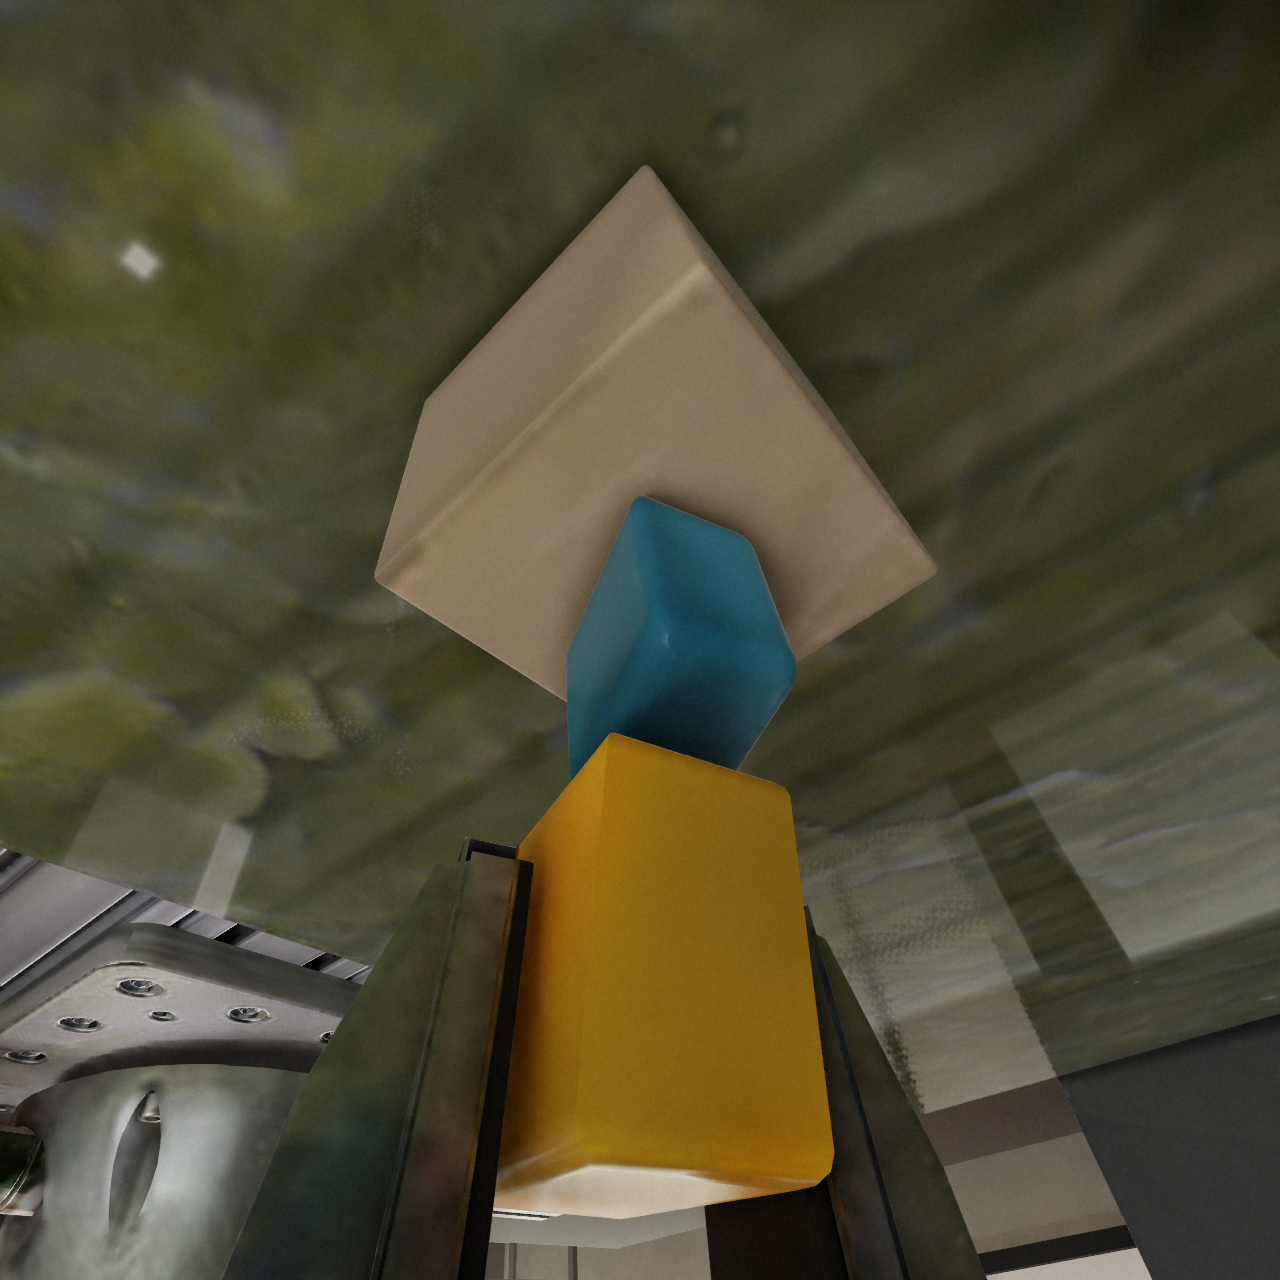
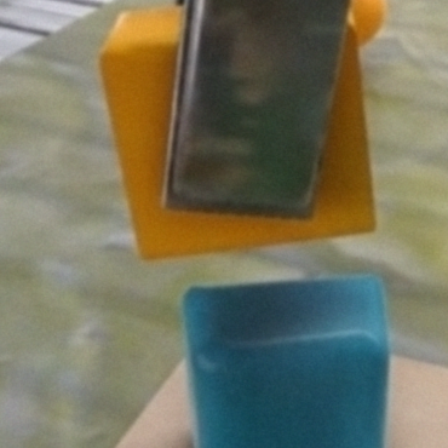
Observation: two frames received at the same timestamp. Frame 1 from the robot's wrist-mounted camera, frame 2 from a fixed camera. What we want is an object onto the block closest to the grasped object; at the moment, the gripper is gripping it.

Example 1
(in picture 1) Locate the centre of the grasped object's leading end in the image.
(625,827)

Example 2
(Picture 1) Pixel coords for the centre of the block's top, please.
(687,740)

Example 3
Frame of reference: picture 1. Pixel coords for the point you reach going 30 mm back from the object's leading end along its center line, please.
(604,1174)

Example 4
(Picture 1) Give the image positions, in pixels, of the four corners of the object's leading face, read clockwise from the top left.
(600,719), (787,776), (642,902), (495,868)

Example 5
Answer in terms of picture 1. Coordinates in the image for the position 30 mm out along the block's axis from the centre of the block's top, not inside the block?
(738,1004)

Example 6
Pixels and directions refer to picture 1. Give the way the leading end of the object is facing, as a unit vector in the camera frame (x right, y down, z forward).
[0.04, -0.72, 0.69]

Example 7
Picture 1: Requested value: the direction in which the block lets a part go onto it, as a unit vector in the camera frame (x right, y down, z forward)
[-0.10, -0.67, 0.73]

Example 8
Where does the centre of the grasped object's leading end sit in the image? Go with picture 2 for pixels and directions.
(261,220)

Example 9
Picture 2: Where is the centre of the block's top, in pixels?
(288,311)

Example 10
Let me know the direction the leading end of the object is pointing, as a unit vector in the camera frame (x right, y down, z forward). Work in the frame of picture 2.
[0.10, 0.91, 0.40]

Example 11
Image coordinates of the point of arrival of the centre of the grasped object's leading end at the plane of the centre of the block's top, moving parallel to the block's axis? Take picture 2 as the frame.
(262,281)

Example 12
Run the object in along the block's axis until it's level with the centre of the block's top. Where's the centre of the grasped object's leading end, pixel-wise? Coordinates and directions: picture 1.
(617,747)

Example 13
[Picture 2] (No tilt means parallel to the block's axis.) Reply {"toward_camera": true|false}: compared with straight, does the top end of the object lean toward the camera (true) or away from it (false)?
{"toward_camera": false}

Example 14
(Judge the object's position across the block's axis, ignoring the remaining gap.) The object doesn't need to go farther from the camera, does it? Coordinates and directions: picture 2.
No, it doesn't.

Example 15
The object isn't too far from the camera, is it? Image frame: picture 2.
Yes, it is.

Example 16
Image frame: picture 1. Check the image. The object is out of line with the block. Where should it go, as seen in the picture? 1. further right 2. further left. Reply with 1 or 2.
1

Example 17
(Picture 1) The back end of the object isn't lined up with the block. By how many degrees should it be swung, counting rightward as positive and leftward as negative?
+8°

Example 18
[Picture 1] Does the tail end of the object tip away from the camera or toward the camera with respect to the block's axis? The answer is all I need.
away

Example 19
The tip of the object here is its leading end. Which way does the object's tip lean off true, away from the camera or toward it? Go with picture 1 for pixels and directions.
Toward
